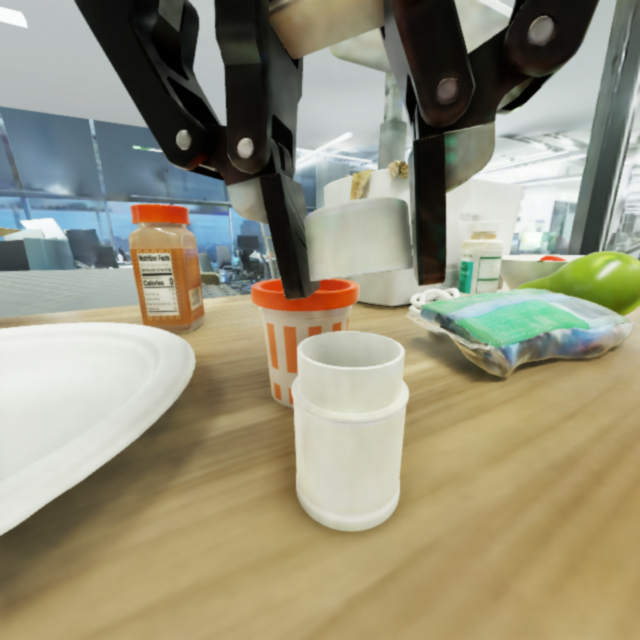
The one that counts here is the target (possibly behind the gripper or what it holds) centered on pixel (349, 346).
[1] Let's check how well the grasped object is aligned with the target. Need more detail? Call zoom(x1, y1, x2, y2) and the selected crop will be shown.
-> zoom(220, 170, 500, 450)
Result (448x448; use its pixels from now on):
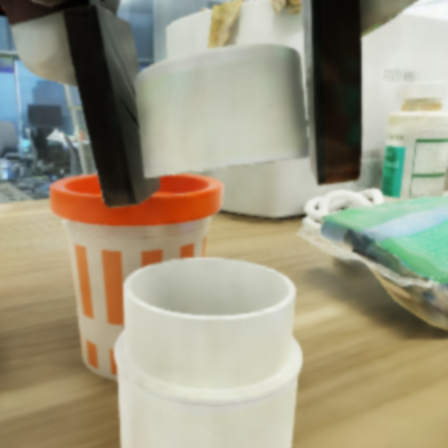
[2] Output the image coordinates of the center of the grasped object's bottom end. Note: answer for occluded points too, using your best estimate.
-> (225,168)
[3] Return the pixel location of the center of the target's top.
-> (207,281)
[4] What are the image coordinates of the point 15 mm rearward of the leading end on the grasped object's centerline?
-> (217,92)
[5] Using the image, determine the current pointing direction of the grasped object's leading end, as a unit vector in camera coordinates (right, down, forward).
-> [0.12, 0.99, 0.12]
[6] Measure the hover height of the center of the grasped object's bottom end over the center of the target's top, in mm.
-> 17.8
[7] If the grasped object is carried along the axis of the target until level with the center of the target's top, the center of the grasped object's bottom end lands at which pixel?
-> (223,253)
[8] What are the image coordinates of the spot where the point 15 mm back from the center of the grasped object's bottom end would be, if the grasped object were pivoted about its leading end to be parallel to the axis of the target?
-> (226,90)
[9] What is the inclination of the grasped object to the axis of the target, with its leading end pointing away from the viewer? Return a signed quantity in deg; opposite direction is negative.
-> -7
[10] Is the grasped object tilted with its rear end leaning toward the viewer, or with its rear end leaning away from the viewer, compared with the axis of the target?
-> Away
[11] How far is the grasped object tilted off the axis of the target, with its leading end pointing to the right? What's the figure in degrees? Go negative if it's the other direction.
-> +7
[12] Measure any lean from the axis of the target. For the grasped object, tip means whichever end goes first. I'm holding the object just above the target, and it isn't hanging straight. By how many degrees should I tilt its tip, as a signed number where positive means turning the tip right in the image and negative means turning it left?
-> -7°
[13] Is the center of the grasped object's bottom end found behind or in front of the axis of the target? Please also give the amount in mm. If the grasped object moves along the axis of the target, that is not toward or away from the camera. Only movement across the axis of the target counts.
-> 17.8 mm behind
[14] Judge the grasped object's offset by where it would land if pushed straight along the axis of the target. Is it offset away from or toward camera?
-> Away
